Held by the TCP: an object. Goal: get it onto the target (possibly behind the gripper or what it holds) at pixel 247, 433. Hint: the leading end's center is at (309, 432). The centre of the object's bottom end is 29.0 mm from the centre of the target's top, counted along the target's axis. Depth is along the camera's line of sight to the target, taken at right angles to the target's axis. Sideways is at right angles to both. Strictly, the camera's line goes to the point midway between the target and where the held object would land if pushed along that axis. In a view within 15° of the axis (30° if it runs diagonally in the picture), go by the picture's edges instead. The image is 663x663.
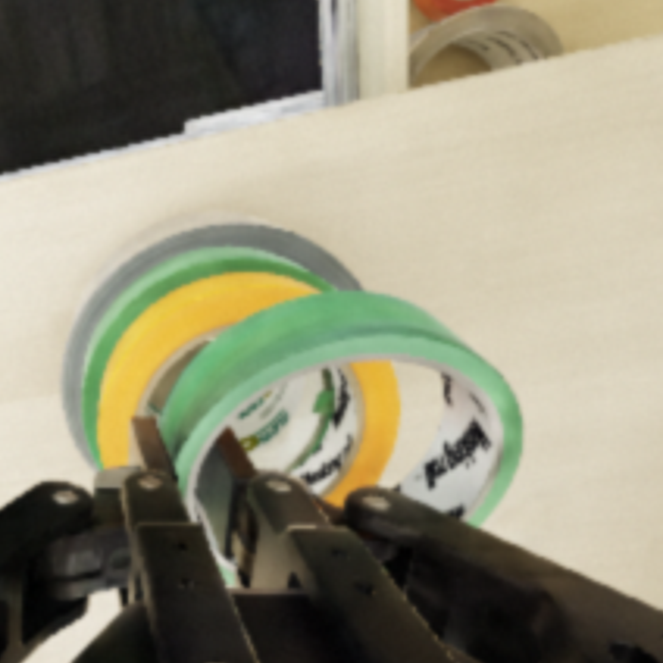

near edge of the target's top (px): (173, 309)
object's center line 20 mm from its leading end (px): (333, 475)
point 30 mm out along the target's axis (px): (267, 476)
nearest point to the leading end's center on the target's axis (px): (266, 475)
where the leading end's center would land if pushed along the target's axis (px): (283, 395)
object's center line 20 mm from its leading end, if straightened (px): (331, 464)
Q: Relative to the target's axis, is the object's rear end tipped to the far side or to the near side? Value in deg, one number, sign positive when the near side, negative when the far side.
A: -10
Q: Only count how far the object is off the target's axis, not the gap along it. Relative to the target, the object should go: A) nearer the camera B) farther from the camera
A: B
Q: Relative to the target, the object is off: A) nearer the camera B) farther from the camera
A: A
